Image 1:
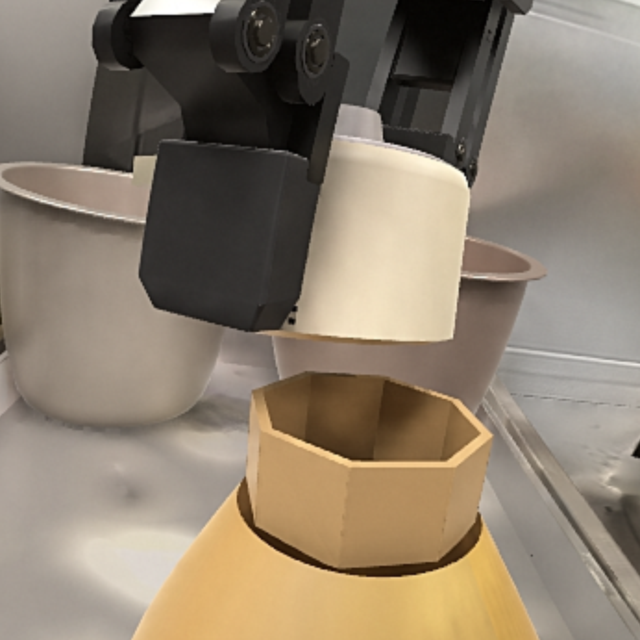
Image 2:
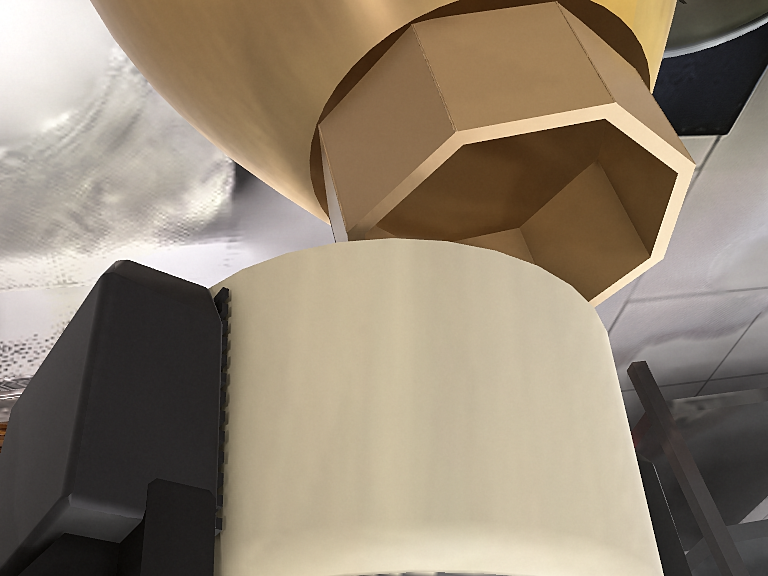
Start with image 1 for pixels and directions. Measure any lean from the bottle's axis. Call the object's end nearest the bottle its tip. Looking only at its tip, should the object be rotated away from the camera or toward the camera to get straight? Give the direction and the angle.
Away from the camera, 10°
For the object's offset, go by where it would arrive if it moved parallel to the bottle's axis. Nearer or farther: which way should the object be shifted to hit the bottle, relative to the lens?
Nearer
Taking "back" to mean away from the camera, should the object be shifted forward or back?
forward
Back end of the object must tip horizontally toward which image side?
Right
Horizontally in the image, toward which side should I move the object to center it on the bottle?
The right.
